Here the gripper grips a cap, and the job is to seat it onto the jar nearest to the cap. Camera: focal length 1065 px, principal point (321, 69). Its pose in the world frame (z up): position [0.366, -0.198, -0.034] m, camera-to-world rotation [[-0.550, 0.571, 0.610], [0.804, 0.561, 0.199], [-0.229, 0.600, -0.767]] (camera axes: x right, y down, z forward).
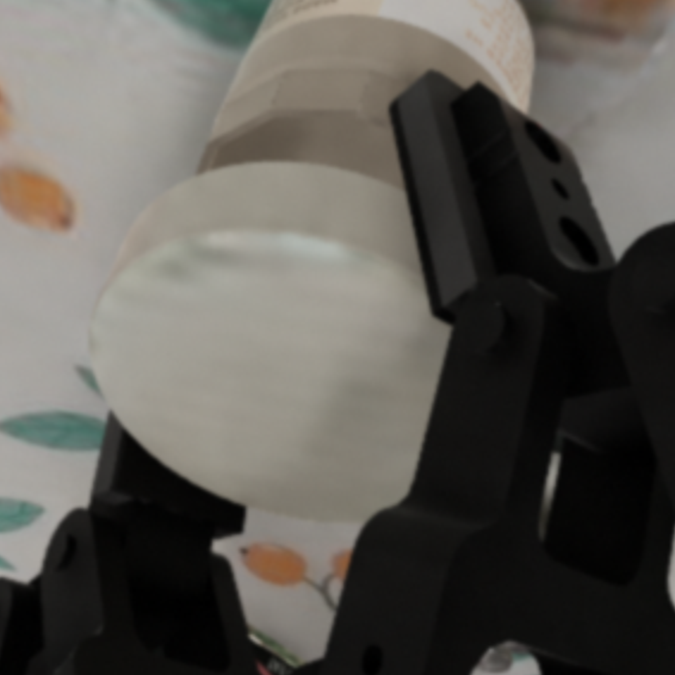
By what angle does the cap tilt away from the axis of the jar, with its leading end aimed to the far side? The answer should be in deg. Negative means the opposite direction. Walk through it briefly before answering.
If it were straight, the cap would be seen about 53° from end-on
It's seen about 49° from end-on
Its back end leans 53 - 49 = 4° to the near side, so its leading end points to the far side
Answer: +4

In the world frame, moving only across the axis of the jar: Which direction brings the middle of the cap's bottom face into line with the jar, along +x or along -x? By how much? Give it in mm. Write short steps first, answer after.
Move right ≈ 0.5 mm, along [-0.40, 0.92, 0.00]
Move to the far side ≈ 1.9 mm, along [0.92, 0.40, 0.00]
x: 0.5 × -0.4 + 1.9 × 0.92 = 1.5 mm
Answer: 1.5 mm +x

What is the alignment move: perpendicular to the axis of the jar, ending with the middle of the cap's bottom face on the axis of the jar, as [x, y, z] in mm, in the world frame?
[1.5, 1.2, 0.0]

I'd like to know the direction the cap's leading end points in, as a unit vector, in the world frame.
[0.07, 0.00, -1.00]

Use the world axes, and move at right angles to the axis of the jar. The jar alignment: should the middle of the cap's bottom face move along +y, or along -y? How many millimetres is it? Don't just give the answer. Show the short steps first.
Move right ≈ 0.5 mm, along [-0.40, 0.92, 0.00]
Move to the far side ≈ 1.9 mm, along [0.92, 0.40, 0.00]
y: 0.5 × 0.92 + 1.9 × 0.4 = 1.2 mm
Answer: 1.2 mm +y

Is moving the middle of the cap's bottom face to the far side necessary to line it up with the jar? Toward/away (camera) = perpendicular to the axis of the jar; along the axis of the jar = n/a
Yes

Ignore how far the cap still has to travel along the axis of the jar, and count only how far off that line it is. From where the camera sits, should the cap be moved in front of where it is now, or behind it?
behind

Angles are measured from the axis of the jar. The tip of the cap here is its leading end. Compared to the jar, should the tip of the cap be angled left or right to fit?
Right.

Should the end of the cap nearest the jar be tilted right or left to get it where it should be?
right

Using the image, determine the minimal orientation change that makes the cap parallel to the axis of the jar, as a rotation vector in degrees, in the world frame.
[0, 4, 0]
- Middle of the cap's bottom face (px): (313, 319)
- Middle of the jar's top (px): (342, 233)
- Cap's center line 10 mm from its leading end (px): (297, 378)
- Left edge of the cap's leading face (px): (118, 263)
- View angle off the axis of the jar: 48 degrees
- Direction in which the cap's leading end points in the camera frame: [0.19, -0.56, 0.81]

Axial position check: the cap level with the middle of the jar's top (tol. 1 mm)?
No
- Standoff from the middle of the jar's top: 18.2 mm
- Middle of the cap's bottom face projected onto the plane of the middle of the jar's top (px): (342, 223)
